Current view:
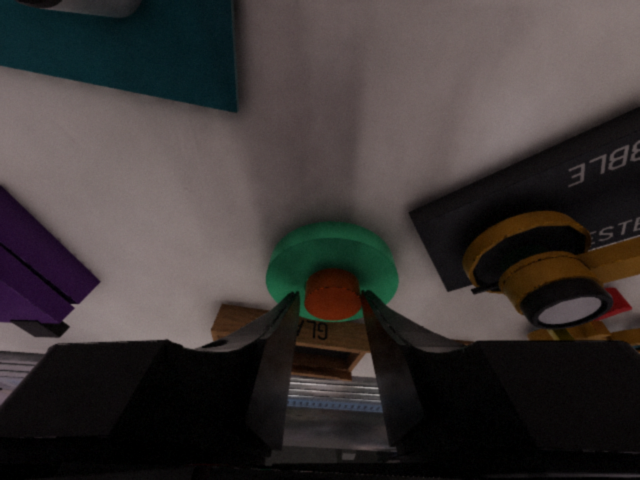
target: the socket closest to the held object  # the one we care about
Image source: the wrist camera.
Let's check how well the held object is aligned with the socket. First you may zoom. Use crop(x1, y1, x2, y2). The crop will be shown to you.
crop(270, 210, 400, 340)
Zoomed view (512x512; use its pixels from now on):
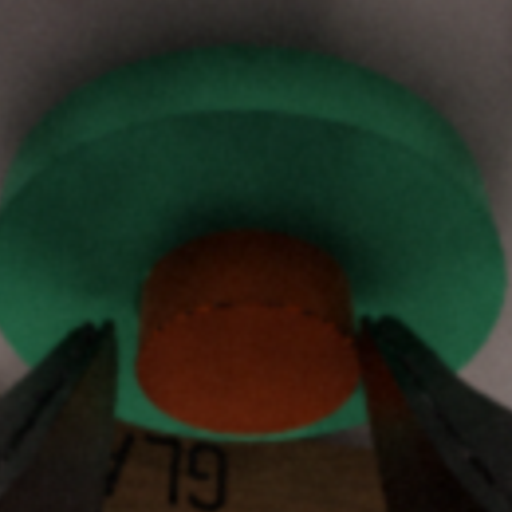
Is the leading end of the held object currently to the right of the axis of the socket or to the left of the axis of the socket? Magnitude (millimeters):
1 mm right
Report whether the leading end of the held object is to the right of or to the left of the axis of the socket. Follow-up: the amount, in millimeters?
1 mm right
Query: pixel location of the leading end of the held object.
(246, 300)
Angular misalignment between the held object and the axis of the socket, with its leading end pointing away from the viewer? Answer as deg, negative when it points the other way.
1
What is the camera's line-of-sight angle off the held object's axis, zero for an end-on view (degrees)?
51
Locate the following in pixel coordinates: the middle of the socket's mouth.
(241, 308)
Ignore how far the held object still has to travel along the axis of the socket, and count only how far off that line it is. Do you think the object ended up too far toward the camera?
Yes
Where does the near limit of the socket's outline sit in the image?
(240, 237)
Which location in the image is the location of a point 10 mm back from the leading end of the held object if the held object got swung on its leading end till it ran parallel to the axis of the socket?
(246, 349)
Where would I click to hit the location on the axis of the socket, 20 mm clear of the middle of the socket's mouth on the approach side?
(241, 411)
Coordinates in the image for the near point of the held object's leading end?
(246, 228)
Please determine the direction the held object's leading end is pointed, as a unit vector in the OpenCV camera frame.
[0.02, -0.64, 0.77]
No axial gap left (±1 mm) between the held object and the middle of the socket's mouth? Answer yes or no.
Yes
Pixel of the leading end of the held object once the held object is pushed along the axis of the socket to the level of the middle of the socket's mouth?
(246, 297)
